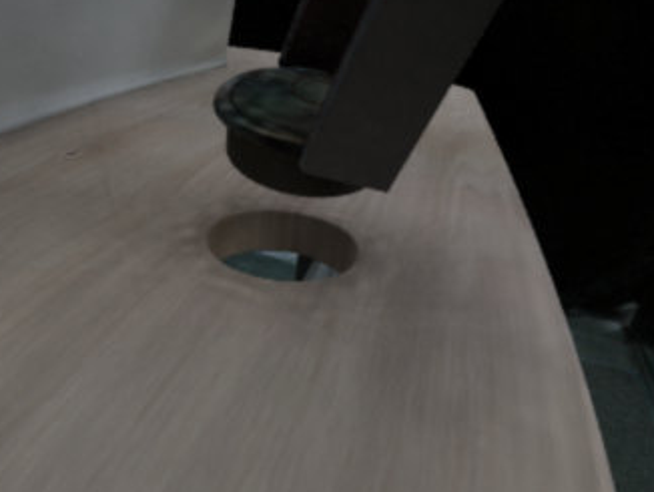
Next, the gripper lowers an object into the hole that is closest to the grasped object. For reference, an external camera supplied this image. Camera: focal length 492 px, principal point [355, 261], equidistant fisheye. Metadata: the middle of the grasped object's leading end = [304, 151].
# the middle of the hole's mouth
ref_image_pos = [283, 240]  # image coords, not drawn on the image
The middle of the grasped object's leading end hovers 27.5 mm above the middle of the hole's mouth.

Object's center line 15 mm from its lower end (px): [313, 101]
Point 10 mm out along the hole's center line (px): [286, 208]
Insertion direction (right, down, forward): [-0.16, 0.87, 0.47]
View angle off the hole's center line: 63.2 deg
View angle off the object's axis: 59.2 deg
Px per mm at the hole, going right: 3.4
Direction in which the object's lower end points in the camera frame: [-0.21, 0.71, 0.67]
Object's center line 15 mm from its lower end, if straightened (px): [311, 97]
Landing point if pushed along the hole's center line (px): [292, 241]

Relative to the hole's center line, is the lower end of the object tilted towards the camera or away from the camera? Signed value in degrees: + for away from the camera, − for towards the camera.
14.6

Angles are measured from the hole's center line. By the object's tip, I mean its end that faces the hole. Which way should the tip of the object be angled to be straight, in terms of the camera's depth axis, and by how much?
Toward the camera, 14.6°
